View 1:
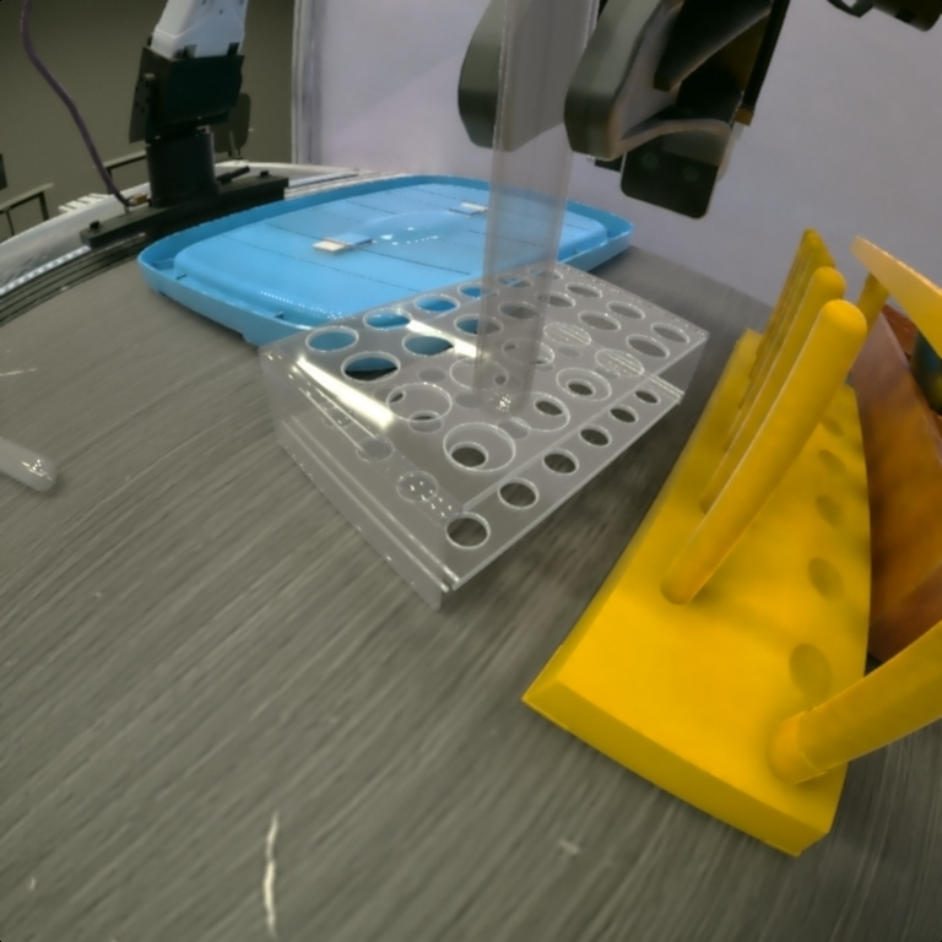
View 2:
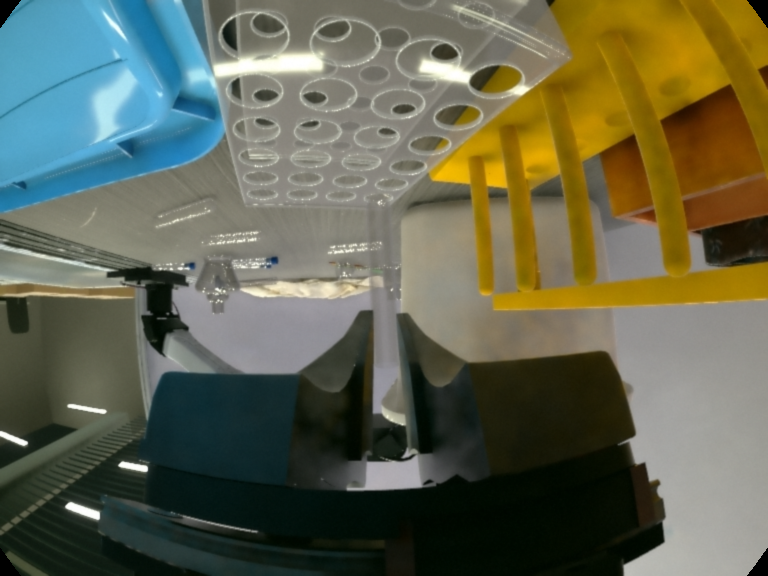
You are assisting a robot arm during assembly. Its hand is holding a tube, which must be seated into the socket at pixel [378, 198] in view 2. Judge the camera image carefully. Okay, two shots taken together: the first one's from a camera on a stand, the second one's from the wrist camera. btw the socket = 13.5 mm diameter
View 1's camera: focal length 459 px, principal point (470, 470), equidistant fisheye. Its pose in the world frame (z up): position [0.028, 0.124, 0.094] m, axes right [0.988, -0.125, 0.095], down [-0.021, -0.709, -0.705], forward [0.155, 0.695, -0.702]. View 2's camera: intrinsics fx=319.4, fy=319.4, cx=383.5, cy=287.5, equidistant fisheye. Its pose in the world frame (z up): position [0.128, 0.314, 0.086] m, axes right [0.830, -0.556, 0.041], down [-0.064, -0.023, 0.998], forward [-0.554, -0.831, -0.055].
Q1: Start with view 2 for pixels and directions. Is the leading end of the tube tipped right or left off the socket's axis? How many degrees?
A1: left, 1°
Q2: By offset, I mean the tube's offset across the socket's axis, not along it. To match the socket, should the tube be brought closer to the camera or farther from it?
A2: Farther
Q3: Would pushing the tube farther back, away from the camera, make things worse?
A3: No
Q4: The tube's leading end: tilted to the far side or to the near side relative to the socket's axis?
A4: near side
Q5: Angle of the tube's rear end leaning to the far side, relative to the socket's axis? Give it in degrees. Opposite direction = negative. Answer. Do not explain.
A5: 6
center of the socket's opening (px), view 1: (479, 444)
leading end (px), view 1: (498, 411)
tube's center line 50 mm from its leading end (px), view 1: (531, 169)
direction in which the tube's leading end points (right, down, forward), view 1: [-0.06, 0.63, 0.77]
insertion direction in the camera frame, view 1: [-0.10, 0.71, 0.70]
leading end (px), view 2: (377, 196)
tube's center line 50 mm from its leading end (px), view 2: (383, 305)
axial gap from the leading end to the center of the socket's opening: 2 mm
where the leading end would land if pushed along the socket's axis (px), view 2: (377, 192)
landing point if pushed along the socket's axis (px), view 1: (497, 419)
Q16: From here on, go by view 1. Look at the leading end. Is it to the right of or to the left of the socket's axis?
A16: right
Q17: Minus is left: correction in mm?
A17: -3 mm
